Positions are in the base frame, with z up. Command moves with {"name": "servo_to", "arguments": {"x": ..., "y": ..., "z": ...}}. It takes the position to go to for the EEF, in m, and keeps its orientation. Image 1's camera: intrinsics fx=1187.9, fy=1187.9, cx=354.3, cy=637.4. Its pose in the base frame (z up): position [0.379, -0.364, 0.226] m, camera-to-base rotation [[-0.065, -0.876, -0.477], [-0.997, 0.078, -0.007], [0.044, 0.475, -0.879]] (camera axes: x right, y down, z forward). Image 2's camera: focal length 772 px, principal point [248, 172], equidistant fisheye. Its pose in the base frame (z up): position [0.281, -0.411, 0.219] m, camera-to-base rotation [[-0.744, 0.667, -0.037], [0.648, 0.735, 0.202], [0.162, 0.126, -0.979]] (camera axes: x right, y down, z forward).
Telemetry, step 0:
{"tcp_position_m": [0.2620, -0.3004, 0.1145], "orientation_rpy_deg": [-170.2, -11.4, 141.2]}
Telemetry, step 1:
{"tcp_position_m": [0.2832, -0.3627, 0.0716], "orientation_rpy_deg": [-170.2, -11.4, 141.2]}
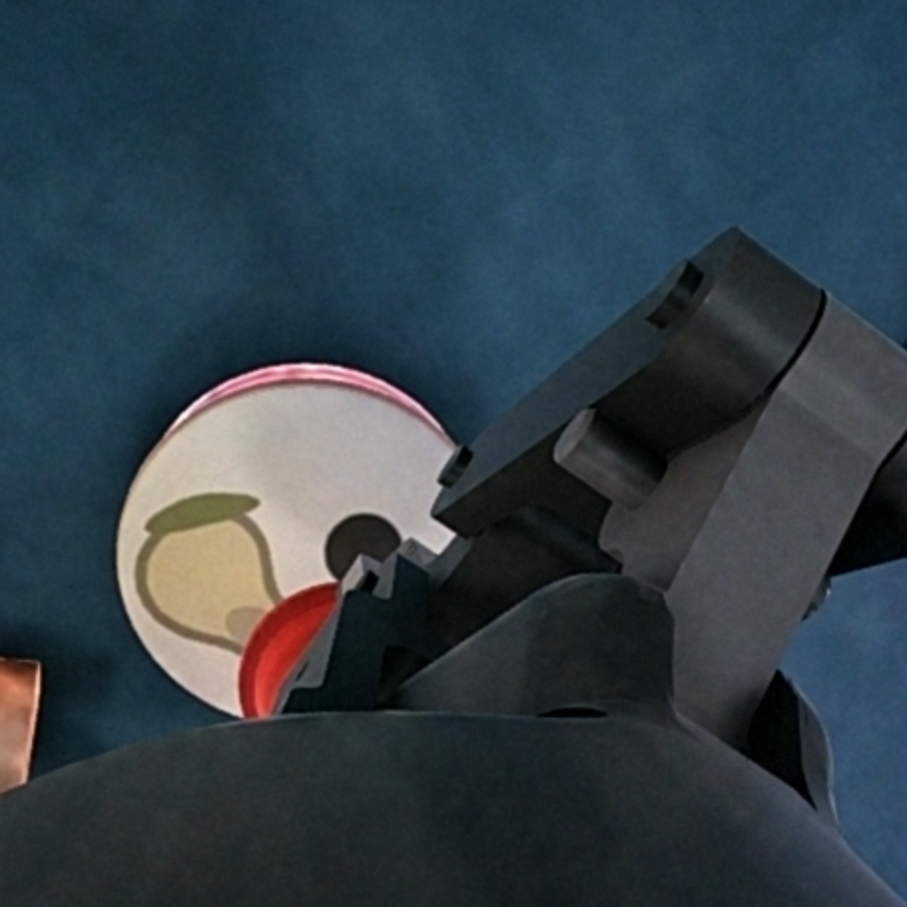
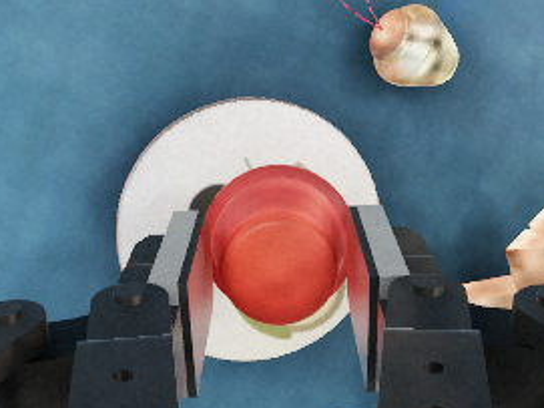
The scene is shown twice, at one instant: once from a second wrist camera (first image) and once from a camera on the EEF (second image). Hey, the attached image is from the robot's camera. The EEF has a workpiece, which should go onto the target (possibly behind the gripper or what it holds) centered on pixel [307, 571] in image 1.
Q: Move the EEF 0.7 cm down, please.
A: {"name": "servo_to", "arguments": {"x": 0.2832, "y": -0.3627, "z": 0.0646}}
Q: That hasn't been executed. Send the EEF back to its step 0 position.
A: {"name": "servo_to", "arguments": {"x": 0.2620, "y": -0.3004, "z": 0.1145}}
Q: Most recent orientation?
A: [-170.2, -11.4, 141.2]
